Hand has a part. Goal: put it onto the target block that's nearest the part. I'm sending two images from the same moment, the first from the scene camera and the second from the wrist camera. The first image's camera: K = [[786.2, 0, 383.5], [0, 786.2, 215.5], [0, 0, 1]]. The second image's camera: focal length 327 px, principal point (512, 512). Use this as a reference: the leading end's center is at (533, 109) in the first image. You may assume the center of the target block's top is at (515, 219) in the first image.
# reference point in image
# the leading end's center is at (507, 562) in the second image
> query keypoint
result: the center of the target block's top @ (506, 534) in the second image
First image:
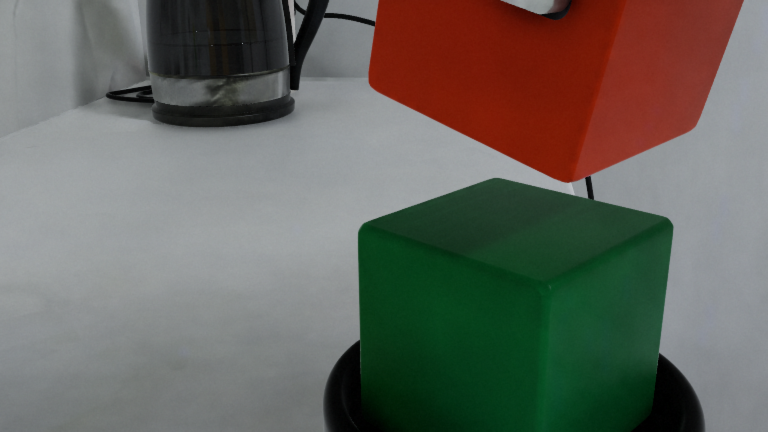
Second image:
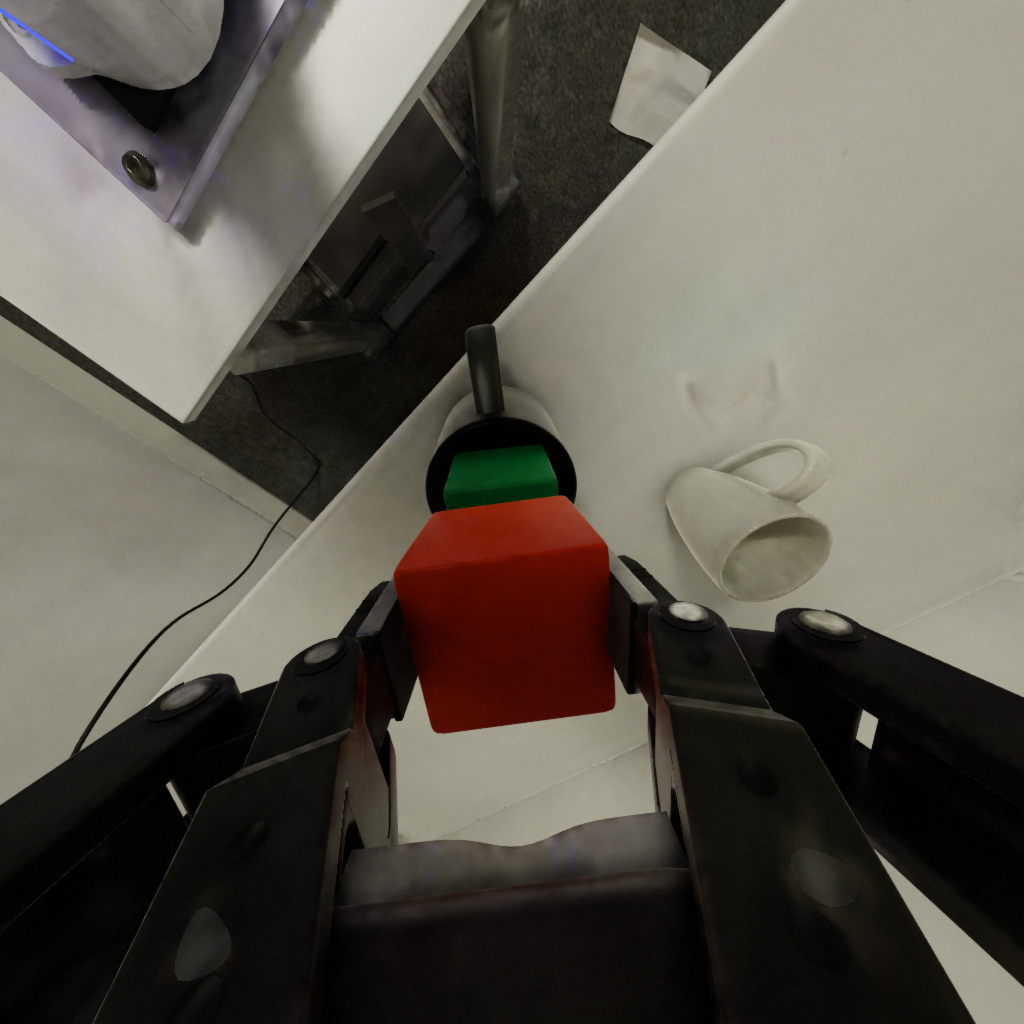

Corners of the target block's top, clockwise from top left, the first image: (353, 222), (495, 174), (678, 217), (547, 287)
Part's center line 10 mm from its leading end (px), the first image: (545, 62)
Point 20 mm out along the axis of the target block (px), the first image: (519, 129)
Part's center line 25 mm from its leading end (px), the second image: (510, 595)
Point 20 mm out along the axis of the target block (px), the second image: (508, 561)
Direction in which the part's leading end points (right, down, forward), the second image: [-0.04, -0.28, 0.96]
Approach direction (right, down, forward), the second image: [-0.05, -0.50, 0.87]
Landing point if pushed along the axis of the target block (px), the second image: (505, 528)
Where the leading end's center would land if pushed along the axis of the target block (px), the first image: (528, 223)
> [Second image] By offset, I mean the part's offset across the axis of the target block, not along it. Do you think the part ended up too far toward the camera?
Yes
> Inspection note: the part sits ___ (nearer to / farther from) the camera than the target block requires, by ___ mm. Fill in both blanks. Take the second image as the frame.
Nearer to, 3.2 mm
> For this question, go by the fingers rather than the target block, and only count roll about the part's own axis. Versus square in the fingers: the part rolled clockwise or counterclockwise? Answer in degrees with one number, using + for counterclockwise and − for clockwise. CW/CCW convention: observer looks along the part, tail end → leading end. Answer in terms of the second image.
+1
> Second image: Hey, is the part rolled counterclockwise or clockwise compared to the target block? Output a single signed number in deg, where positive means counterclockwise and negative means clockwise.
+1
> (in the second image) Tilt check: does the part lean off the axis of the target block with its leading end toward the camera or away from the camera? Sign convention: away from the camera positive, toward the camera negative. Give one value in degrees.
+14
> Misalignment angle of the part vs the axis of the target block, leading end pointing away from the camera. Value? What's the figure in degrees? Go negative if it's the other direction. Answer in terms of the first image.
+8
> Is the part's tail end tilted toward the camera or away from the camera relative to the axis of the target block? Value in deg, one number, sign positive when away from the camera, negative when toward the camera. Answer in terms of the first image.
-8
